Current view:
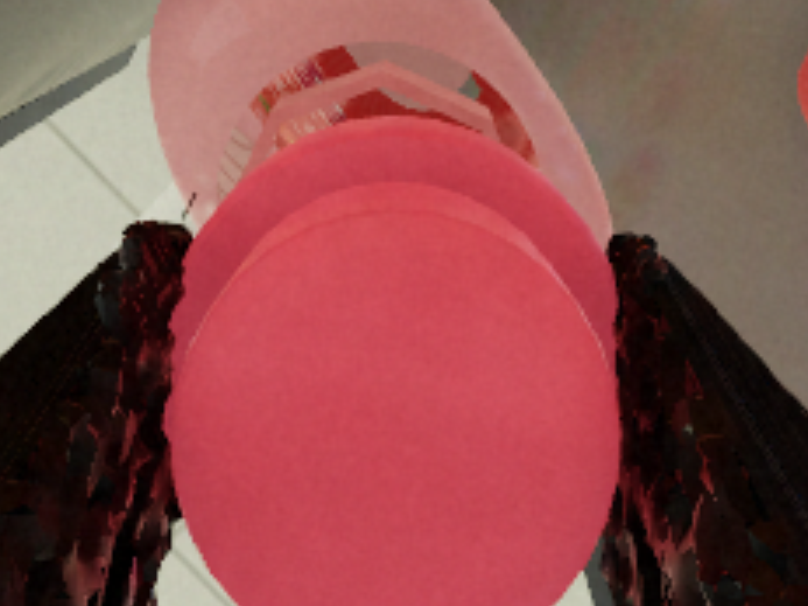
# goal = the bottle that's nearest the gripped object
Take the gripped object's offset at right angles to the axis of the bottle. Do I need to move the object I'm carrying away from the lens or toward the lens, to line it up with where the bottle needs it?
I need to move it toward the lens.
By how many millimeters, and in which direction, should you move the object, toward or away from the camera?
4 mm toward the camera
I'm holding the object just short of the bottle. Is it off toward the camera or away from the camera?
It's off away from the camera.
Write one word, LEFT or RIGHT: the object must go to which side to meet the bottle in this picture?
LEFT
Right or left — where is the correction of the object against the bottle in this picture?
Left
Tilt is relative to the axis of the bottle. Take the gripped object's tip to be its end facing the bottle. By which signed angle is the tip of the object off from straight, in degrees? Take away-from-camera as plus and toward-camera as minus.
+7°
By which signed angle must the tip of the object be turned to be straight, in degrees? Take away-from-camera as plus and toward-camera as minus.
-7°
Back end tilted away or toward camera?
toward
